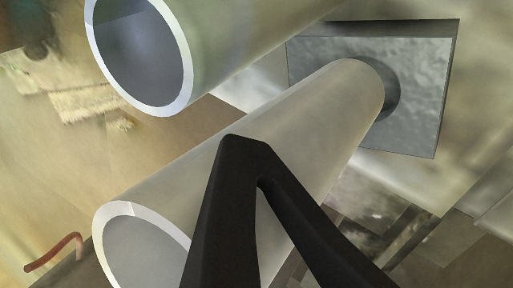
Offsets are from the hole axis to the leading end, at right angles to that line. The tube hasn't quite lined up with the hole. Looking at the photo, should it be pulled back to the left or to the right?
It should be pulled back to the right.
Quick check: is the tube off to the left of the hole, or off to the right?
It's off to the left.
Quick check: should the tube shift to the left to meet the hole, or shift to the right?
It should shift to the right.
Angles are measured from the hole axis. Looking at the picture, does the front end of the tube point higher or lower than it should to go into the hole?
lower
